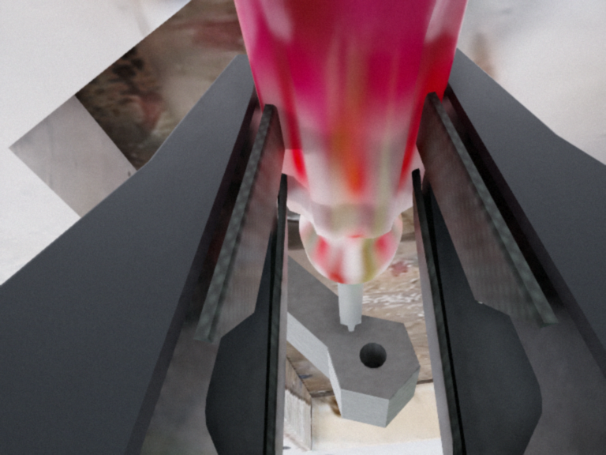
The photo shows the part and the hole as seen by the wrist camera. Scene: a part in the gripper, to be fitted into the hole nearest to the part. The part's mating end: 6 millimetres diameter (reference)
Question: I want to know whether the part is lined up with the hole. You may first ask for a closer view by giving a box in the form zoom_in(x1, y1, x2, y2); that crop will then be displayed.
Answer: zoom_in(260, 270, 420, 430)
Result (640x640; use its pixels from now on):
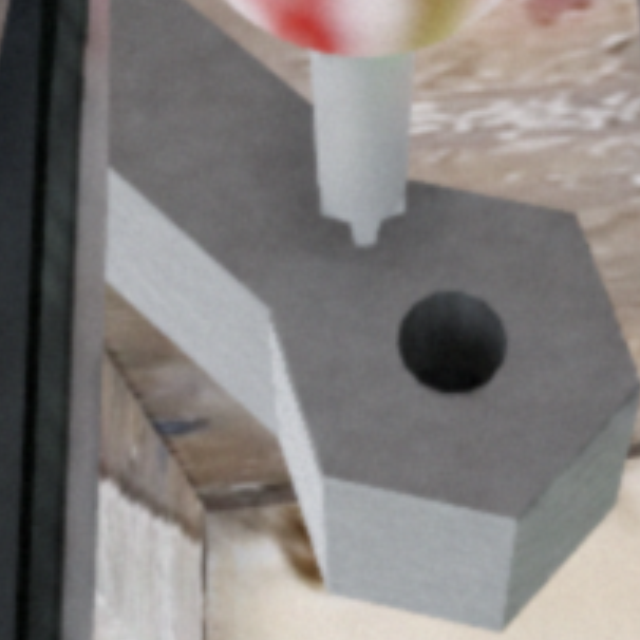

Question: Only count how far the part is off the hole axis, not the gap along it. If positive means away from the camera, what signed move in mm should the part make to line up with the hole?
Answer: -8.6 mm

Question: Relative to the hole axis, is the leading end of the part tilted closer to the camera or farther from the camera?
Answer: farther

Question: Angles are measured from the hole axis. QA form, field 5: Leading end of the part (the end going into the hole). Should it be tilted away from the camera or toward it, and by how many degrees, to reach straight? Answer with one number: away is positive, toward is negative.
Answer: -10.5°

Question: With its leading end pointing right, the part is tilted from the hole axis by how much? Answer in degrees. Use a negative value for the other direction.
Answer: -0.6

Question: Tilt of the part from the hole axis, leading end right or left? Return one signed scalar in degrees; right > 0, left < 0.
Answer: -0.6
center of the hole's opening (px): (452, 341)
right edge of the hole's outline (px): (507, 343)
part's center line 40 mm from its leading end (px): (363, 67)
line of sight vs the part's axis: 12.4°
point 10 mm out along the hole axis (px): (455, 288)
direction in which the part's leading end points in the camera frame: [0.06, 0.34, 0.94]
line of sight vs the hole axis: 20.6°
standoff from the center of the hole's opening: 1.5 mm
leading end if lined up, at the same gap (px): (452, 333)
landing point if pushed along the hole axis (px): (362, 224)
